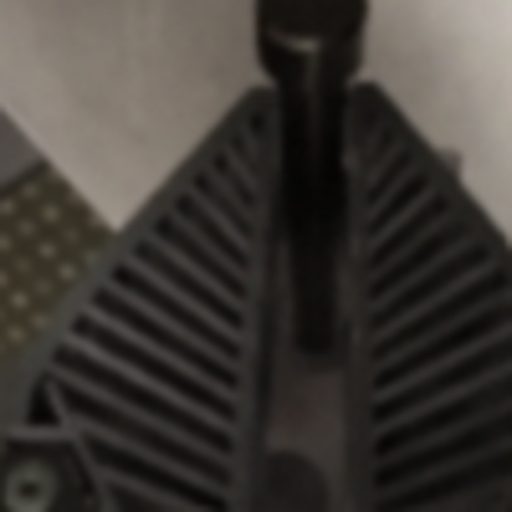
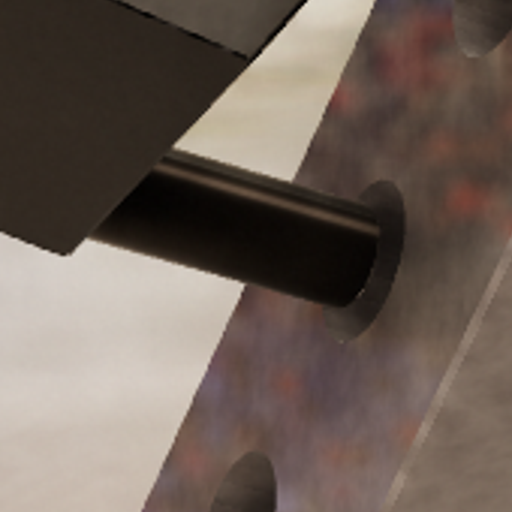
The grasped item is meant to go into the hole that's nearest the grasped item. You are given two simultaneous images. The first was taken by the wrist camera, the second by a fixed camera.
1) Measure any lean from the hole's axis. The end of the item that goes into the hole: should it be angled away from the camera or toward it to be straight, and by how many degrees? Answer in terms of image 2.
Toward the camera, 4°
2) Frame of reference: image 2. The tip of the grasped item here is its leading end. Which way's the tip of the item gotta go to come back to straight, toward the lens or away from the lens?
Toward
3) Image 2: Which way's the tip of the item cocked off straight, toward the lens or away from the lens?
Away
